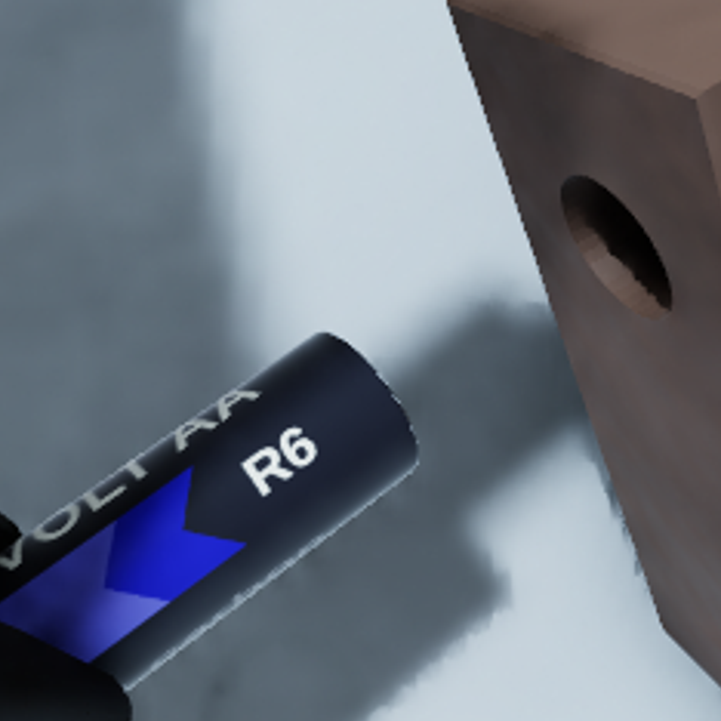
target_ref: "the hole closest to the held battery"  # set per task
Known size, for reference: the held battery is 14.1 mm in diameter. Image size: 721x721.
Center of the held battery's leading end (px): (369, 396)
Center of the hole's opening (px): (613, 247)
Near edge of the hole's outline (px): (643, 229)
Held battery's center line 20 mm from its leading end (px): (176, 537)
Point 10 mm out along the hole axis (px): (521, 304)
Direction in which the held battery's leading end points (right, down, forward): [0.80, -0.51, 0.32]
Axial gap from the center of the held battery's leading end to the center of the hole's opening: 25.7 mm
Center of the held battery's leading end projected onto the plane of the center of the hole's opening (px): (612, 247)

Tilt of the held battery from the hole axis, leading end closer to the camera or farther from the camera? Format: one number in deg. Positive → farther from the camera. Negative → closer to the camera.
8.5

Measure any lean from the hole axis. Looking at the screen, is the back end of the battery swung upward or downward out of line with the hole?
downward

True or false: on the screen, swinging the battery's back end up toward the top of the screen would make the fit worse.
False
